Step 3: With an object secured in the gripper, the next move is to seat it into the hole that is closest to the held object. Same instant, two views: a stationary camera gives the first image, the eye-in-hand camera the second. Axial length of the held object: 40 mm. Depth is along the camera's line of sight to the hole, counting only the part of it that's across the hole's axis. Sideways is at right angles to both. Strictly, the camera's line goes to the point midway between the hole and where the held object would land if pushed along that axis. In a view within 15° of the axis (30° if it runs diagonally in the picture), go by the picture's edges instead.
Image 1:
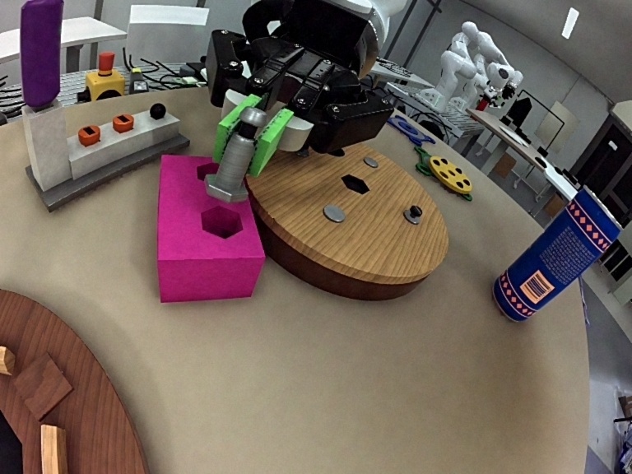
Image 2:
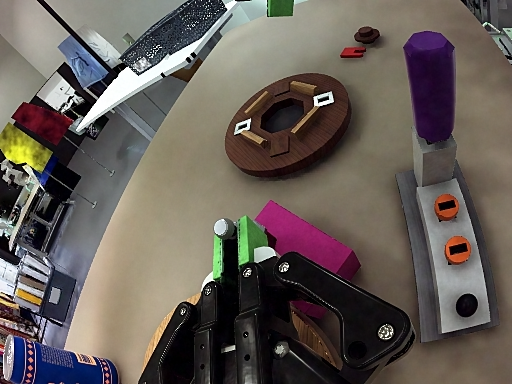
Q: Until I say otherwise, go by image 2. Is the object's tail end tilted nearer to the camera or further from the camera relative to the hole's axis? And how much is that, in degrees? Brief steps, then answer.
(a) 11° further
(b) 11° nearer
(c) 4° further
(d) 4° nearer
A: Leading end at (254, 236)
30 mm back along its center line: (230, 230)
If it were straight, that would be at (229, 217)
The difference has a component of 7.3 px nearer to the camera
At about 1.23 px/mm, that's 7.3 / 1.23 = 5.9 mm
Its tail end leans asin(5.9 / 30) = 11° that way, so its leading end points further from the camera
Answer: b
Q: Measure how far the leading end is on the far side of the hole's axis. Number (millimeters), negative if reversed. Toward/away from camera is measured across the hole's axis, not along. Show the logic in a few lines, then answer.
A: Image 2: leading end at (254, 236), hole at (263, 245)
Image 1: leading end at (223, 192), hole at (221, 221)
Let g be the gap along the axis, d the offset away from image 2's camera, and s the offset downward in image 2
s ≈ -1.2 mm
In image 2 it looks 8.0 mm out along the axis: 0.59 g + 0.81 d = 8.0
In image 1 it looks 12.9 mm out along the axis: 0.72 g - 0.66 d + 0.2 s = 12.9
Solving: g = 16.4 mm, d = -2.0 mm
Answer: -2.0
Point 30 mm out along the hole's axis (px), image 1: (232, 171)
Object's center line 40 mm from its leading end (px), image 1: (256, 110)
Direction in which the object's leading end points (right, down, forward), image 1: [-0.43, 0.80, 0.42]
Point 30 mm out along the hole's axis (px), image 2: (241, 228)
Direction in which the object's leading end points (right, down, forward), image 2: [0.46, 0.27, 0.85]
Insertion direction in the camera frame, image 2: [0.49, 0.51, 0.71]
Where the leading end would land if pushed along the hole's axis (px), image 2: (265, 245)
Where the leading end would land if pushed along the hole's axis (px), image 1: (218, 218)
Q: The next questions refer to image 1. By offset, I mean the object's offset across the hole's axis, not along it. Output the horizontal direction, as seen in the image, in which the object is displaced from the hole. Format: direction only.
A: left
